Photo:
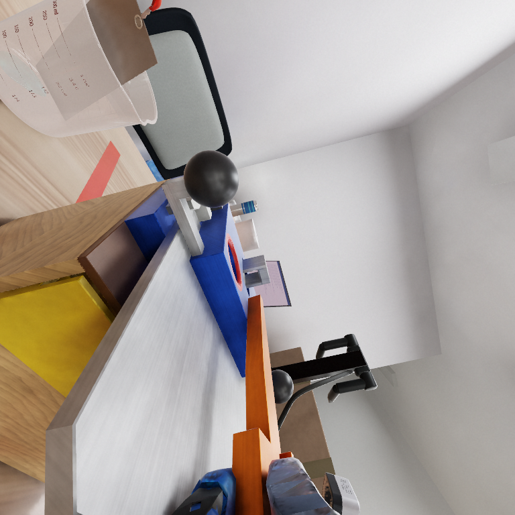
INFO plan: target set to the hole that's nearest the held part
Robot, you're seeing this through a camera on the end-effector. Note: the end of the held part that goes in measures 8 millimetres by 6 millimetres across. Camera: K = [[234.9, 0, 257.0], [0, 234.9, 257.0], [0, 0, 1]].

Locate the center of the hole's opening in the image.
[251, 277]
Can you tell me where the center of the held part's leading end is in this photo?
[255, 299]
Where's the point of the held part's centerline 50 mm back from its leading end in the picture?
[261, 375]
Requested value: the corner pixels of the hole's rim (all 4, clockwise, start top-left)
[241, 274], [257, 270], [260, 281], [245, 285]
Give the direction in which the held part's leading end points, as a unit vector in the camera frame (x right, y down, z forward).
[-0.06, -0.50, 0.86]
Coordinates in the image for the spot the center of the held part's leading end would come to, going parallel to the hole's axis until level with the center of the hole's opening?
[253, 277]
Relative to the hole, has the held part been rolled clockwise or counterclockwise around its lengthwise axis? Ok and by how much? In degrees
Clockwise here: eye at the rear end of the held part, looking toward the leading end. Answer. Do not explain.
Counterclockwise, 7°
